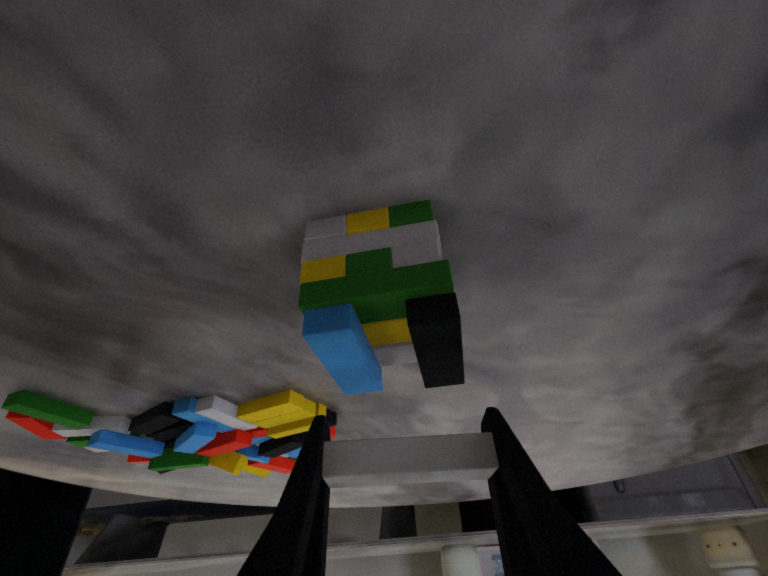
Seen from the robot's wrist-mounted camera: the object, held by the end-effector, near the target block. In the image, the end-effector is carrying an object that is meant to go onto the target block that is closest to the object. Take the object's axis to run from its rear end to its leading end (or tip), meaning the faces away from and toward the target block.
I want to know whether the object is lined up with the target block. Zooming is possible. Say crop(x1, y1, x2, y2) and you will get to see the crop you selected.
crop(290, 270, 580, 560)
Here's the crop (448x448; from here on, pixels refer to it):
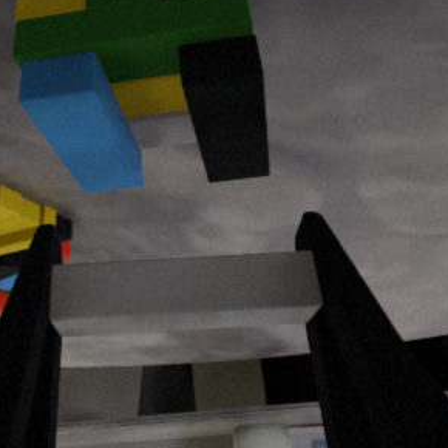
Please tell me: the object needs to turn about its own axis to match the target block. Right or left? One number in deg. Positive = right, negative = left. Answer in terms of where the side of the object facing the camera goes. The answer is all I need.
-9
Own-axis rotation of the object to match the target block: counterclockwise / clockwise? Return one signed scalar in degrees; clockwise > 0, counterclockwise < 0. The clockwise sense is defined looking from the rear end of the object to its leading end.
-9
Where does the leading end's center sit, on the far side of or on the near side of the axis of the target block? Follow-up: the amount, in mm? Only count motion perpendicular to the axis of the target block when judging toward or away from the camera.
4 mm to the far side
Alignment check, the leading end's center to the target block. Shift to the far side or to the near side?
near side
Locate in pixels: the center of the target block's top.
[154, 97]
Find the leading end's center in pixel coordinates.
[181, 268]
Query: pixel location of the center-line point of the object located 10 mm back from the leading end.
[185, 321]
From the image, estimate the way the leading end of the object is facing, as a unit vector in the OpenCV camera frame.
[-0.05, -0.80, 0.60]
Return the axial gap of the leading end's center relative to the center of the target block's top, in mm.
38
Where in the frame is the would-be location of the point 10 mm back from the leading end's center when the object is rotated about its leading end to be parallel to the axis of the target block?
[185, 321]
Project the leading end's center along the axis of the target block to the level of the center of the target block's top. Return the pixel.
[168, 106]
